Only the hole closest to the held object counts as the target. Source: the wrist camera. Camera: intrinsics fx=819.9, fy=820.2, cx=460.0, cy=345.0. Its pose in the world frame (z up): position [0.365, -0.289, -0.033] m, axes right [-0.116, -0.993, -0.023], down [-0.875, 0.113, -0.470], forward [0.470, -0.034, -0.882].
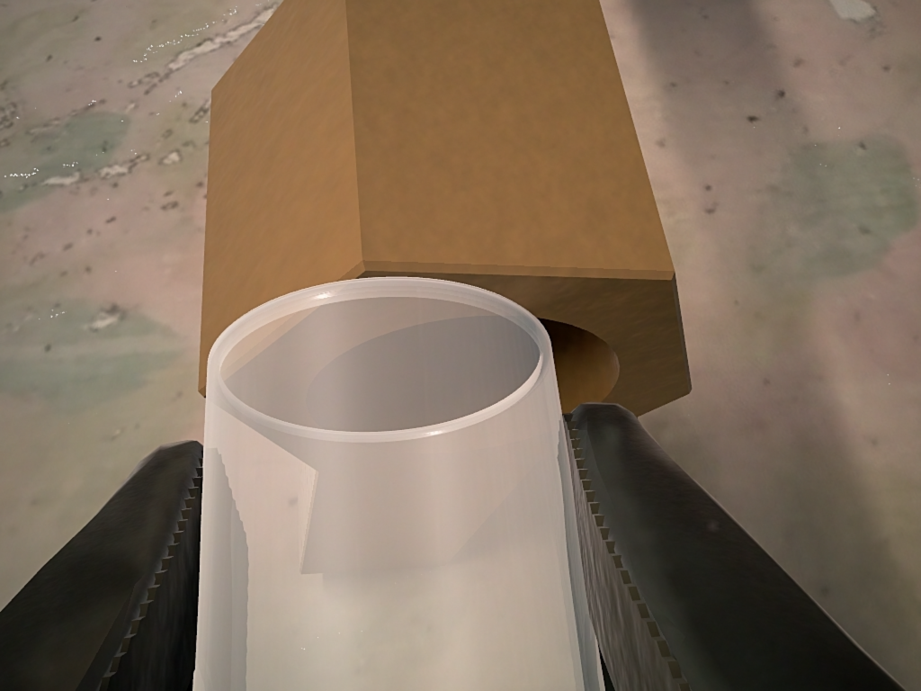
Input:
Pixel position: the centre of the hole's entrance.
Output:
(464, 395)
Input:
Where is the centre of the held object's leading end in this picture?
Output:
(383, 369)
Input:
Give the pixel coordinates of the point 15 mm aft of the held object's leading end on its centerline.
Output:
(394, 567)
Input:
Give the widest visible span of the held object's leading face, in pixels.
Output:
343 px
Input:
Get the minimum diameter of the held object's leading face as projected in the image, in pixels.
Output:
159 px
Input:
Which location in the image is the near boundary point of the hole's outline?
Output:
(463, 317)
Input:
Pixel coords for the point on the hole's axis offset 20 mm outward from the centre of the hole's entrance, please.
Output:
(489, 599)
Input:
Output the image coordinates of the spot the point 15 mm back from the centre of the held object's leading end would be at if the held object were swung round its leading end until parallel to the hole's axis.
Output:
(398, 567)
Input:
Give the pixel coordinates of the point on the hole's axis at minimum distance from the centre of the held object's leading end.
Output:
(471, 450)
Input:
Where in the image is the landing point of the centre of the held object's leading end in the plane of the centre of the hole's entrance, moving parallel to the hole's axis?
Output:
(378, 303)
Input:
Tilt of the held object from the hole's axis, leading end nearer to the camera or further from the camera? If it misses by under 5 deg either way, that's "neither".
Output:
neither
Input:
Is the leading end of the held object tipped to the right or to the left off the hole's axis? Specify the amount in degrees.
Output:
right, 1 deg
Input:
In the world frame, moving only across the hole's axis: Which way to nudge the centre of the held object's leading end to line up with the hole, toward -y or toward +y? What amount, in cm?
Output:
-y, 0.65 cm
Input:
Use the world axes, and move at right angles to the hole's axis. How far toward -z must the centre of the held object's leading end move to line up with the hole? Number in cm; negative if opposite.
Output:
1.92
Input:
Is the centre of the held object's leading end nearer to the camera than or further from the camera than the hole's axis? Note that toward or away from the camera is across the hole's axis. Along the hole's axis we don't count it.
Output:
nearer
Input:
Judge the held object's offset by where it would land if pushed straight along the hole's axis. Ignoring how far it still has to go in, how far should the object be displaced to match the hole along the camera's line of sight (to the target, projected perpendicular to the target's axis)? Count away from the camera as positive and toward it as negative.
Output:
+19.1 mm
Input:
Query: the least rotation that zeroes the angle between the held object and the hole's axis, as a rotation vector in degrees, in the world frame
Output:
[0, 0, 1]
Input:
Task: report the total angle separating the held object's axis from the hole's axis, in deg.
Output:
1 deg
